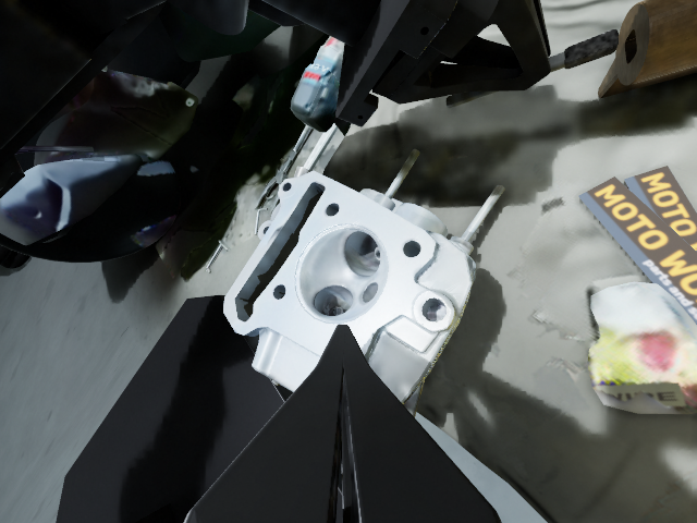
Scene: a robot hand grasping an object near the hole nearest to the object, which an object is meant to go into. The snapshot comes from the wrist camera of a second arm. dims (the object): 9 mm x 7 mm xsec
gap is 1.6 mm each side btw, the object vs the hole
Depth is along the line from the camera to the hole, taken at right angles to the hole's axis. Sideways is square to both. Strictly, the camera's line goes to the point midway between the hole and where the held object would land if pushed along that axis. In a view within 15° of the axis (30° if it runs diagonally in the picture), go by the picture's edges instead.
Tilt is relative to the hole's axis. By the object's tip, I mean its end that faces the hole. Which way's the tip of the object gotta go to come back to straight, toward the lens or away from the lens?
Away
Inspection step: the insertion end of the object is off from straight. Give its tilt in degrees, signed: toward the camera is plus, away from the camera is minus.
11.1°
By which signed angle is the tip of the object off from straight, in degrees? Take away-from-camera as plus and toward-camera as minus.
-11.1°
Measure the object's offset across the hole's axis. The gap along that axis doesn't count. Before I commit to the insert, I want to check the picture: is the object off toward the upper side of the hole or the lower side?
It's off toward the upper side in the picture.
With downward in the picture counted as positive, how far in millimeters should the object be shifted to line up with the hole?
+4.8 mm
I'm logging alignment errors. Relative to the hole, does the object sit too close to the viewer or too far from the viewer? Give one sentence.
It sits too close to the viewer.
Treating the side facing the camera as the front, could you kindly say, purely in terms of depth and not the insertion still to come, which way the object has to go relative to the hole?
Toward the back
